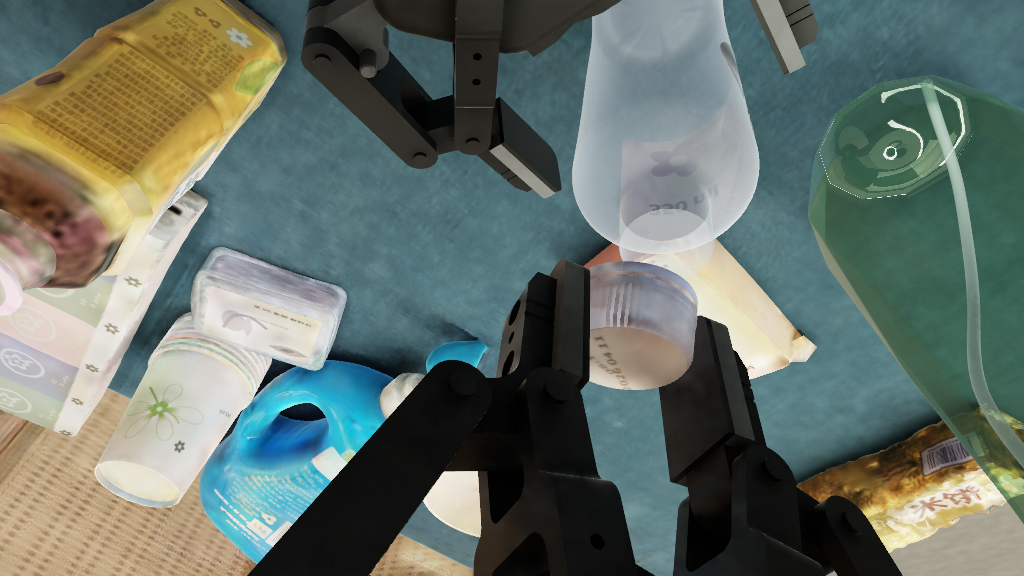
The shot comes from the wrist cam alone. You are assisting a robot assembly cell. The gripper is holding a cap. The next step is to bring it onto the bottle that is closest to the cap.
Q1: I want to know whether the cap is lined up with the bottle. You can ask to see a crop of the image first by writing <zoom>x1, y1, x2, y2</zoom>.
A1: <zoom>500, 110, 780, 390</zoom>
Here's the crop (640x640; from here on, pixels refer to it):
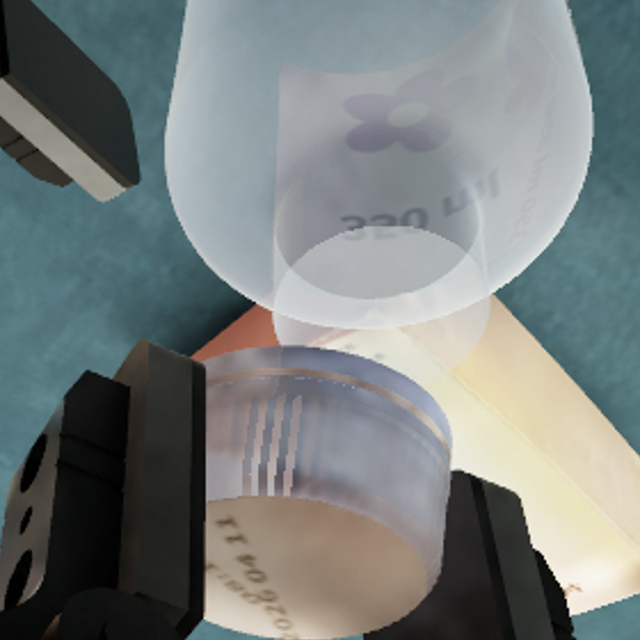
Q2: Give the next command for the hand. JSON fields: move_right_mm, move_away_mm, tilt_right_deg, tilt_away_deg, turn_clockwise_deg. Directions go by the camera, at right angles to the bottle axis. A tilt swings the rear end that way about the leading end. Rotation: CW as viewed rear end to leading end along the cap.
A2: {"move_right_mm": 10.0, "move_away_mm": -1.9, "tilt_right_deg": 6, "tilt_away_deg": -12, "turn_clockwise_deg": 0}
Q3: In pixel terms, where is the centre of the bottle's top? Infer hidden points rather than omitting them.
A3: (380, 312)
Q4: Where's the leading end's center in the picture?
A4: (298, 436)
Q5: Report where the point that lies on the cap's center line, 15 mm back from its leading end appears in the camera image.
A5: (288, 552)
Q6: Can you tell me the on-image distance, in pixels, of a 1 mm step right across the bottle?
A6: 8.7
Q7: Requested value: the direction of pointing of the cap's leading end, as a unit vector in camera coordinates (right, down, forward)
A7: [0.17, -0.80, 0.57]
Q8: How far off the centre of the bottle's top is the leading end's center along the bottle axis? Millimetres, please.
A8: 18.8 mm
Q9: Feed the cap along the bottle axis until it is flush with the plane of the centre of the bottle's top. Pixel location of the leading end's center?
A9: (295, 331)
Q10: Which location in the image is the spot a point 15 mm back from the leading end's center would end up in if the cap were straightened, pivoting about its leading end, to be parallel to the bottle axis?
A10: (301, 535)
